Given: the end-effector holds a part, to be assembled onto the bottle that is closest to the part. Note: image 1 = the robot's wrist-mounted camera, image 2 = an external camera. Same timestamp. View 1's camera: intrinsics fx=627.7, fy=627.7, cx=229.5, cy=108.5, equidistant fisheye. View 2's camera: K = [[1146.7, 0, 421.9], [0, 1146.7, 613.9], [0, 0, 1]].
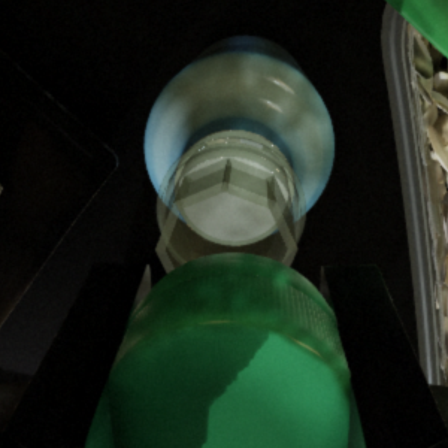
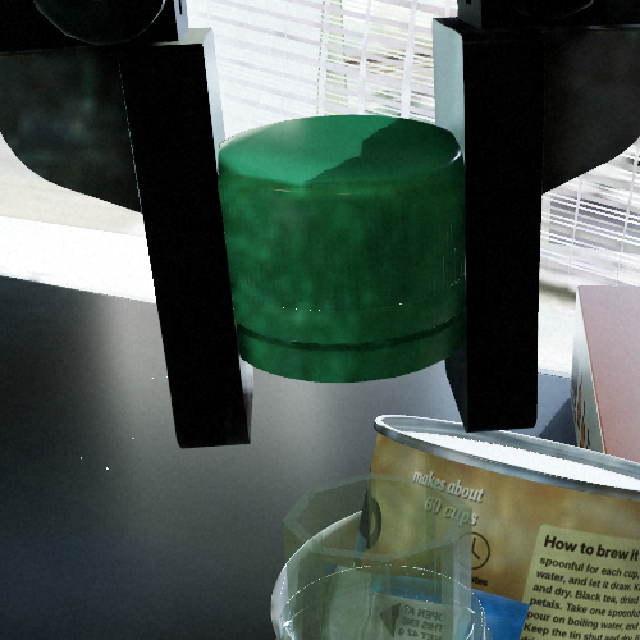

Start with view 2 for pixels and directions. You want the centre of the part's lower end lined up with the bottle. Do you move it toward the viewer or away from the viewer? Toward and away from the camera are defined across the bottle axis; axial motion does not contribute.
toward

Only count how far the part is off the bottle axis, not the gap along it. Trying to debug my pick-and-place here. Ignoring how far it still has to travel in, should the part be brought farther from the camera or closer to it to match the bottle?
Closer

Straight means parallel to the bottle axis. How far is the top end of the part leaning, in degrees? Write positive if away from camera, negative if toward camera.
-5°

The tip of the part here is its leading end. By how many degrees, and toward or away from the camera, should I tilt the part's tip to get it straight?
5 degrees, toward the camera.

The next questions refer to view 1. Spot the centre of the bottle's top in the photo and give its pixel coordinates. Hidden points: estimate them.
x=226, y=250

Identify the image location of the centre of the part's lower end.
x=234, y=348

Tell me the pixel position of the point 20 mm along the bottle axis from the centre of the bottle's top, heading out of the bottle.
x=217, y=314

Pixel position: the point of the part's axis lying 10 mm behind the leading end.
x=232, y=389

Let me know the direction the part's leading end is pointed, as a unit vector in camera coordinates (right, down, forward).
[0.03, -0.08, 1.00]

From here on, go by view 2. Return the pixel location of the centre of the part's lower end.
x=349, y=329

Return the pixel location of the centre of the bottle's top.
x=377, y=514

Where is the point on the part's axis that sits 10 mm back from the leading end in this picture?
x=343, y=234

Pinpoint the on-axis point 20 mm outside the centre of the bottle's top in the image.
x=370, y=337

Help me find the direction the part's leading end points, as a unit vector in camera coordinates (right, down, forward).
[0.02, 0.79, 0.61]

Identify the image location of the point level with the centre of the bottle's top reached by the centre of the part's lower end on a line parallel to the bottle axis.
x=358, y=493

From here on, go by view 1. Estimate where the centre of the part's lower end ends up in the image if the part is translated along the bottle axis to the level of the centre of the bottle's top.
x=239, y=283
